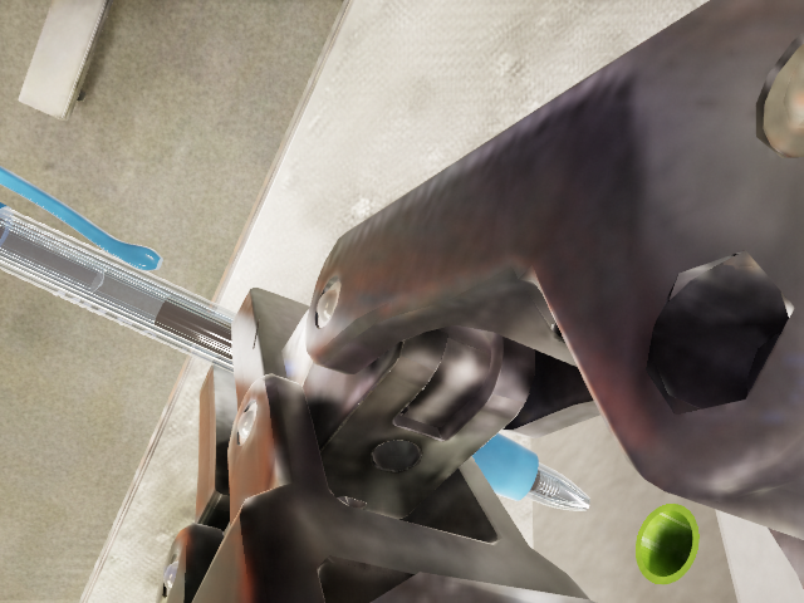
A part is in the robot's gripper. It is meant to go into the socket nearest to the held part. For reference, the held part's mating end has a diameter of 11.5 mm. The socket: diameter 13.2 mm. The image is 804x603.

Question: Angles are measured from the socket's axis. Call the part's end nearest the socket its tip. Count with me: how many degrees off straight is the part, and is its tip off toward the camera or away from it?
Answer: 9 degrees, toward the camera.
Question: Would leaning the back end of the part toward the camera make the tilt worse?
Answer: No
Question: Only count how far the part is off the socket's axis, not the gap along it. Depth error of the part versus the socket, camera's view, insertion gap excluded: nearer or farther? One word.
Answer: nearer
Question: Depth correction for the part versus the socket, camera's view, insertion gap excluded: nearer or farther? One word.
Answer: farther
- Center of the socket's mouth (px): [665, 543]
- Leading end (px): [586, 504]
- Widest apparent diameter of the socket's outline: 67 px
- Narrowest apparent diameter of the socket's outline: 50 px
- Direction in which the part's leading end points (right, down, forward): [0.89, 0.43, 0.15]
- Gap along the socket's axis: 22 mm
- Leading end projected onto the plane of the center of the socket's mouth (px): [671, 546]
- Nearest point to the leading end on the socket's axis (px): [580, 501]
